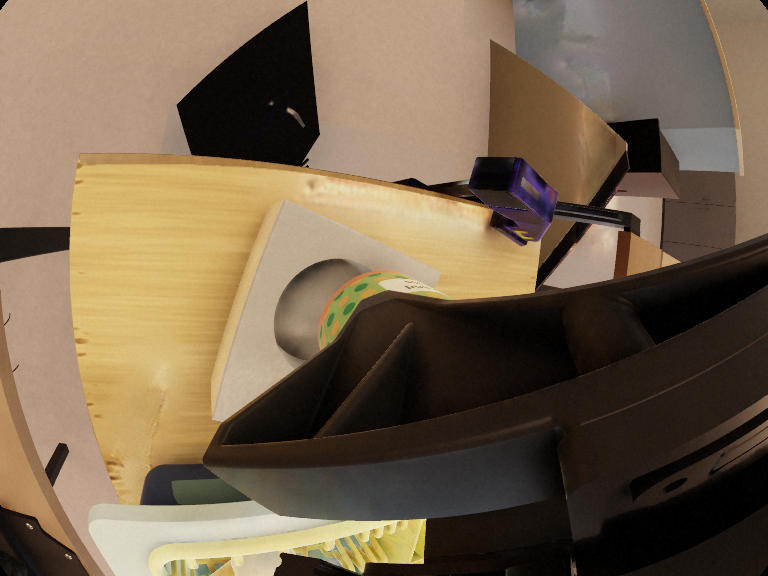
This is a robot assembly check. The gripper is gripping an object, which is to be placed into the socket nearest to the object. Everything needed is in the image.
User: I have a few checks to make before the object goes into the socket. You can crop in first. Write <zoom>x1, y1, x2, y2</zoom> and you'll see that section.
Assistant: <zoom>210, 110, 490, 390</zoom>
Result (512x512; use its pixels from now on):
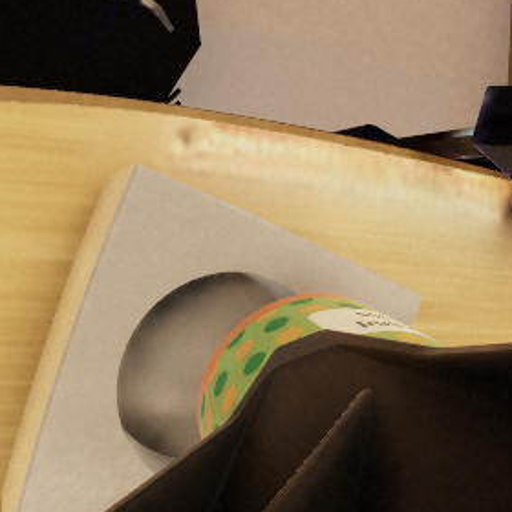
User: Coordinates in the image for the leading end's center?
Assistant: [308, 402]
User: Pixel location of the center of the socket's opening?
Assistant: [231, 388]
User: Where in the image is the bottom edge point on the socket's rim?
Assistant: [236, 492]
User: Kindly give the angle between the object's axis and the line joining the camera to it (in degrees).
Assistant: 30°
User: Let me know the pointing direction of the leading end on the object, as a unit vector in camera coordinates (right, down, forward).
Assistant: [-0.35, -0.26, 0.90]
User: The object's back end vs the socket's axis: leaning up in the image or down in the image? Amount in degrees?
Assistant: down, 5°
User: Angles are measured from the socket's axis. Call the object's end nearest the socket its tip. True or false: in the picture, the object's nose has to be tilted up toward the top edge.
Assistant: False
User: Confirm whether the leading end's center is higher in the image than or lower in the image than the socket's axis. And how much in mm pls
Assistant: lower, 3.3 mm
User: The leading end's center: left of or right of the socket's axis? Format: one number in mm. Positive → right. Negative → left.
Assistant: +17.4
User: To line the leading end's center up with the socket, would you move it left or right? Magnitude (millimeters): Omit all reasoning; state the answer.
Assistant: left, 17.4 mm
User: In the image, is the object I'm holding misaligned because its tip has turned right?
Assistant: Yes
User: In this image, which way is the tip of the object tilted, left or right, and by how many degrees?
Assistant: Right, 7 degrees
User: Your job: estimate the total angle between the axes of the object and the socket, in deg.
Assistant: 9°
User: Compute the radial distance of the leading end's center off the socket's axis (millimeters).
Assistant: 17.7 mm
